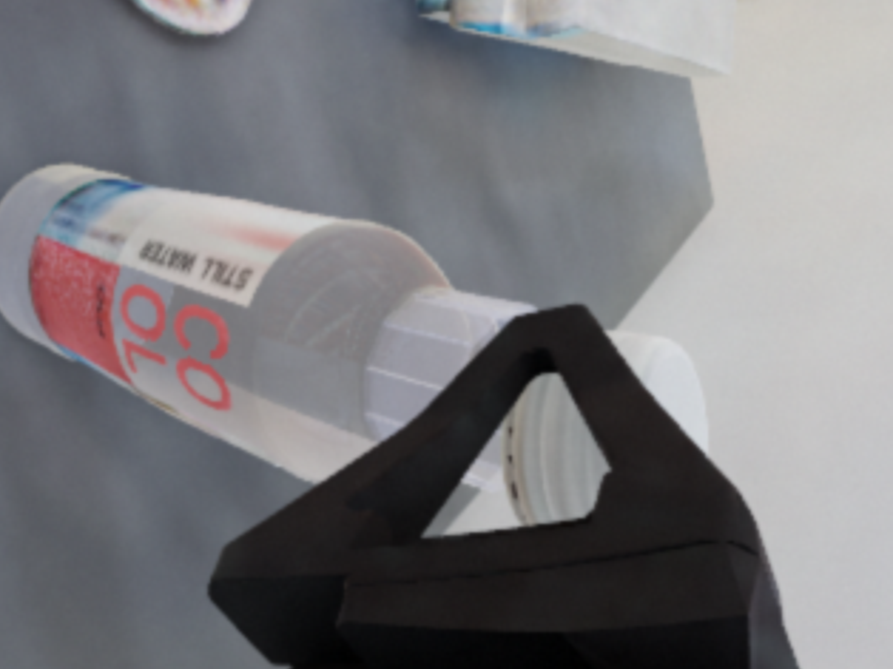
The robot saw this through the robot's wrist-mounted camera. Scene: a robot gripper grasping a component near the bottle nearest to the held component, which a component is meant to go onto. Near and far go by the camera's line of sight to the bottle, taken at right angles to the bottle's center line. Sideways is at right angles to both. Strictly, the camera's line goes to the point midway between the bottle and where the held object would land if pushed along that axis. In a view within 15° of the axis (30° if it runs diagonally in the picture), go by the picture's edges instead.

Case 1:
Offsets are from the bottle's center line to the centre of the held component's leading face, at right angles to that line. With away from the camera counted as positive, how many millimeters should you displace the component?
-7.7 mm

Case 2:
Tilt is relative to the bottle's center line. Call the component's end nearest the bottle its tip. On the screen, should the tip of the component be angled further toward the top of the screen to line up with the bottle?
Yes

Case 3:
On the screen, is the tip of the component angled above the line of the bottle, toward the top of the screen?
No

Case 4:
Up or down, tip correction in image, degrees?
Up 11.4°

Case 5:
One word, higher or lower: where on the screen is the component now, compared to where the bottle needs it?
lower

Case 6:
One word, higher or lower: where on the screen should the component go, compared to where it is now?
higher

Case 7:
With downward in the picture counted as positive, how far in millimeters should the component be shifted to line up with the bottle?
-6.3 mm

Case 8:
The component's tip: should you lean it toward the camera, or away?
away

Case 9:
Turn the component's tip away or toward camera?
away

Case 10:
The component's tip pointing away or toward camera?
toward
